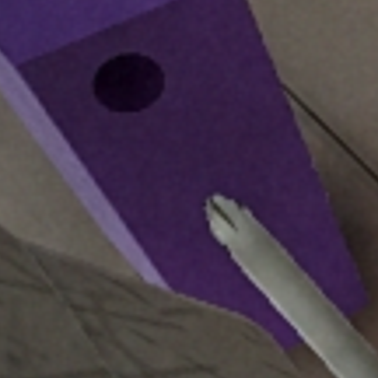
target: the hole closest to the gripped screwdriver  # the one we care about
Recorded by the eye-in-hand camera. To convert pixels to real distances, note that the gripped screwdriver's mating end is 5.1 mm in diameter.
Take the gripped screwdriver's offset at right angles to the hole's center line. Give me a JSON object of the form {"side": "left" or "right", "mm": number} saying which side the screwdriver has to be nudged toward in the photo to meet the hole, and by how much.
{"side": "right", "mm": 1.8}
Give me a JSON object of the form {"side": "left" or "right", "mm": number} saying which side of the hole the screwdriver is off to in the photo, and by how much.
{"side": "left", "mm": 1.8}
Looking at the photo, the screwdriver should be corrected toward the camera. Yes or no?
Yes
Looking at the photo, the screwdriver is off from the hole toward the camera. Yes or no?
No
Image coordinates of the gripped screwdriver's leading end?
[210, 199]
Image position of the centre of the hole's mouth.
[129, 83]
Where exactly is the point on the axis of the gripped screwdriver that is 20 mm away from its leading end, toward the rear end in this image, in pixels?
[318, 321]
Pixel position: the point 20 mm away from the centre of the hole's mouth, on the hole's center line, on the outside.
[235, 205]
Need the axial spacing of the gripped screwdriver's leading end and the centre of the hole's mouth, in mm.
16.2 mm
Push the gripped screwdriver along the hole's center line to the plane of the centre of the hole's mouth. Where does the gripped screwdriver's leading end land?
[125, 102]
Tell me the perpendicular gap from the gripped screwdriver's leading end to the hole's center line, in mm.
2.6 mm
